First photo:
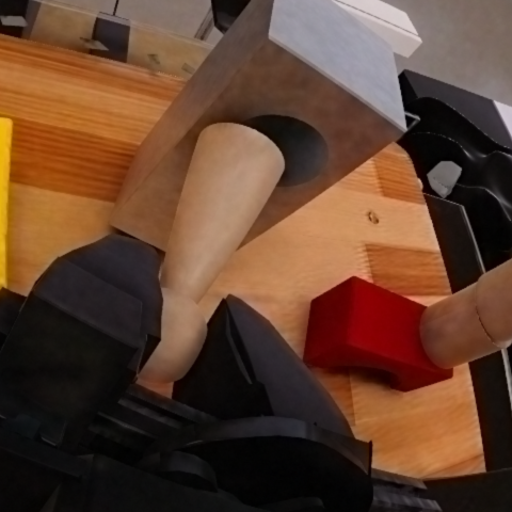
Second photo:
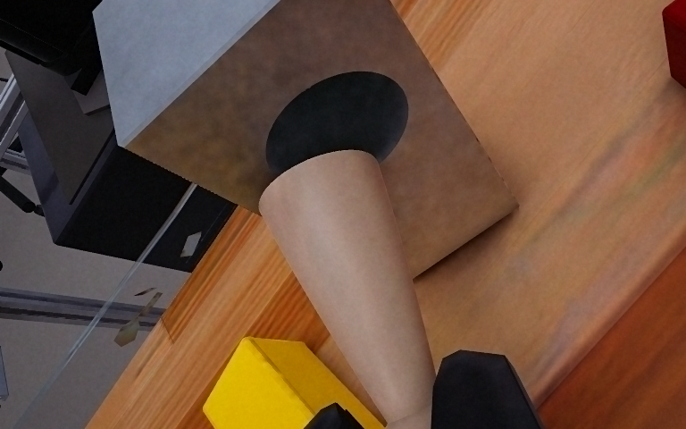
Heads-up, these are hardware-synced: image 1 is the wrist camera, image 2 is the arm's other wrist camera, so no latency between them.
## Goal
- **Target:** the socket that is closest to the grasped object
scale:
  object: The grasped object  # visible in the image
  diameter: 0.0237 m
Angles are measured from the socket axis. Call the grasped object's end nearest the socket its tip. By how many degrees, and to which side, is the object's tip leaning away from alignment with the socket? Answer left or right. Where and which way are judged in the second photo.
4 degrees, right
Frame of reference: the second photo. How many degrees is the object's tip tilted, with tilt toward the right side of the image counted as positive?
4°
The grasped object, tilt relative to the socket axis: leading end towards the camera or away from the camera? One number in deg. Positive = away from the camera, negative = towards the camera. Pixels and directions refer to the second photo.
-11
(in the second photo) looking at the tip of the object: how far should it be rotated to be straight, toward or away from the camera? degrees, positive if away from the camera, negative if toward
+11°
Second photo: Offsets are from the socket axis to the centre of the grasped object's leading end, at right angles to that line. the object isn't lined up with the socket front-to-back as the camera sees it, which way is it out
back, away from the camera
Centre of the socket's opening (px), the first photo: (276, 153)
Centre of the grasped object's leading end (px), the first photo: (240, 154)
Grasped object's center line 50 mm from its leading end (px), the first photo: (160, 332)
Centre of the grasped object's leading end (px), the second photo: (319, 188)
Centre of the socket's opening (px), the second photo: (339, 137)
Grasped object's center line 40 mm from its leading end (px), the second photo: (410, 401)
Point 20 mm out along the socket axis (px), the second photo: (387, 220)
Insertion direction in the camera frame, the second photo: [-0.38, -0.75, 0.55]
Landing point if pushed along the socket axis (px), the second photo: (312, 173)
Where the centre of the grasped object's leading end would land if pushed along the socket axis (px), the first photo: (242, 144)
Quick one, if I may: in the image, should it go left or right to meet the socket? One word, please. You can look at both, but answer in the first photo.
right
